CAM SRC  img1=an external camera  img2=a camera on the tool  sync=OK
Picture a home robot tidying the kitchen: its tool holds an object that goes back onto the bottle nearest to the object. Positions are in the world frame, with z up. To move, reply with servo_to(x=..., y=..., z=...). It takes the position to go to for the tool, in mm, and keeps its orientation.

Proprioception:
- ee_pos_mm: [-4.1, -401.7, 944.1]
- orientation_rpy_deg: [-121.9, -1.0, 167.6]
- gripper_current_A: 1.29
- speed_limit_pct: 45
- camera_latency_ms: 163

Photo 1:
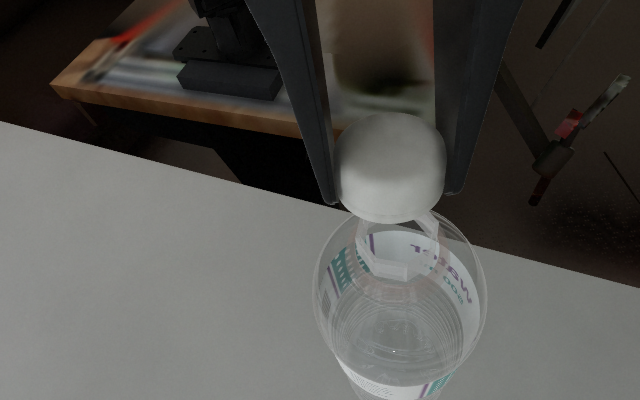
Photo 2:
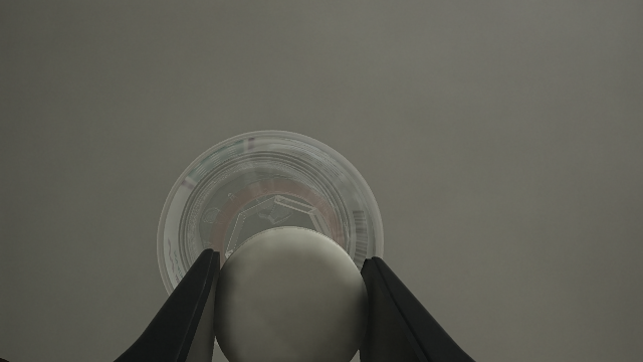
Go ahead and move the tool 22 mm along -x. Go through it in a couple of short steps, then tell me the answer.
Now at [-4.1, -401.7, 944.1]
Move by [-22.0, 0.0, 0.0]
x: -4.1 - 22.0 = -26.1
y: -401.7 + 0.0 = -401.7
z: 944.1 + 0.0 = 944.1
Final answer: servo_to(x=-26.1, y=-401.7, z=944.1)
